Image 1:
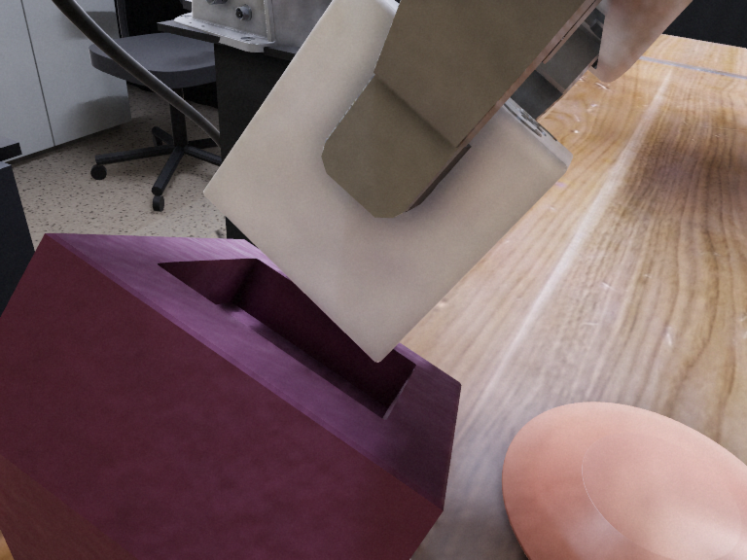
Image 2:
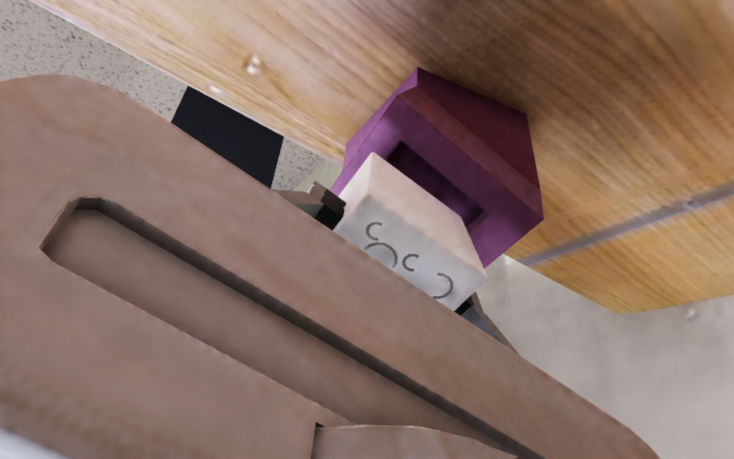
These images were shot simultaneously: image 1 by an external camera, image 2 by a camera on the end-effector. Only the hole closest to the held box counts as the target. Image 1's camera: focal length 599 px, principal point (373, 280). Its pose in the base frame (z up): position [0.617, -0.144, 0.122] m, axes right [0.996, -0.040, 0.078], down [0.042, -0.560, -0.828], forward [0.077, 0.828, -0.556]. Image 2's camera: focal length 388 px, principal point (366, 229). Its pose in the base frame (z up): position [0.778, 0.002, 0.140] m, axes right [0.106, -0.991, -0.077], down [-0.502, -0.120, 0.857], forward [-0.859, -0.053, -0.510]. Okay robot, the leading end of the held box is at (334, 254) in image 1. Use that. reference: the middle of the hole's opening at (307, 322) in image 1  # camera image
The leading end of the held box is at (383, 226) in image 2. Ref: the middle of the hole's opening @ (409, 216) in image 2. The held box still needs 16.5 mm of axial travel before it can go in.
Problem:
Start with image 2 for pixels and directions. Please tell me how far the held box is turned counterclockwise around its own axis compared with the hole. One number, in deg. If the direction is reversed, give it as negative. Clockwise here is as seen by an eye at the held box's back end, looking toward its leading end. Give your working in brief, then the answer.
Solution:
Across its leading end, its midline runs from (338, 195) to (425, 255)
Matched to the hole, that would run from (338, 195) to (426, 254)
So it's rolled about 1° clockwise
Final answer: -1
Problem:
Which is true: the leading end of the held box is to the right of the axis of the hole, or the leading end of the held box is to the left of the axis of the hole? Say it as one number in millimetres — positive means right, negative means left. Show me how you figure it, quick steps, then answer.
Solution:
Leading end at (383, 226), hole at (409, 216)
Gap along the axis ≈ 16.5 mm
Pushed straight in, it lands at (393, 213)
Its miss has a component of 15.8 px left
Scale that way ≈ 1.91 px/mm
Offset = 15.8 / 1.91 = 8.3 mm
Final answer: -8.3
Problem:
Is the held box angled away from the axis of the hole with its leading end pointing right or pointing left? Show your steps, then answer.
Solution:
Leading end at (383, 226)
30 mm back along its center line: (383, 257)
If it were straight, that would be at (361, 255)
The difference has a component of 21.1 px right
At about 2.33 px/mm, that's 21.1 / 2.33 = 9.1 mm
Its back end leans asin(9.1 / 30) = 18° that way, so its leading end points left
Final answer: left
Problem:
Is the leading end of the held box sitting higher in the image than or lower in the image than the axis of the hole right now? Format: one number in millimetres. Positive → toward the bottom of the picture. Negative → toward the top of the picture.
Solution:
-0.5
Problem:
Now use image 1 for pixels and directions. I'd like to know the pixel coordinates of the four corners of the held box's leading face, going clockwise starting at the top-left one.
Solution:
(199, 193), (305, 175), (435, 299), (376, 365)
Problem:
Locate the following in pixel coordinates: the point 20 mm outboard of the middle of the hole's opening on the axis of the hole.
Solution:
(350, 252)
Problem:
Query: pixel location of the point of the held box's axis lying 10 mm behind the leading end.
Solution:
(359, 225)
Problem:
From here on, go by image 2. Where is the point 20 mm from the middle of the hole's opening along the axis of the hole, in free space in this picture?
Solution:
(398, 232)
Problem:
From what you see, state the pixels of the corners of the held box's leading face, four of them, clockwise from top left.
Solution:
(372, 150), (461, 216), (392, 290), (308, 235)
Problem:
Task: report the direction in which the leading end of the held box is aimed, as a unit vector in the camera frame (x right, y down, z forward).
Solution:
[0.04, -0.43, 0.90]
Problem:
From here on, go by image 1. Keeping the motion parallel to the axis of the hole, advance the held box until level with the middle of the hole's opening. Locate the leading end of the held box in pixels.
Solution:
(301, 309)
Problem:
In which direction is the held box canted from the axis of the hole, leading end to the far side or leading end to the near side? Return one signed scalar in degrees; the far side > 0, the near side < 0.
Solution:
16
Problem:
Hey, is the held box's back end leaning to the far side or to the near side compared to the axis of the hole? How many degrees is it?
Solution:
16 degrees to the near side
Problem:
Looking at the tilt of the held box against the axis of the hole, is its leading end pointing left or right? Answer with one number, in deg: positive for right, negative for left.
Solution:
-8
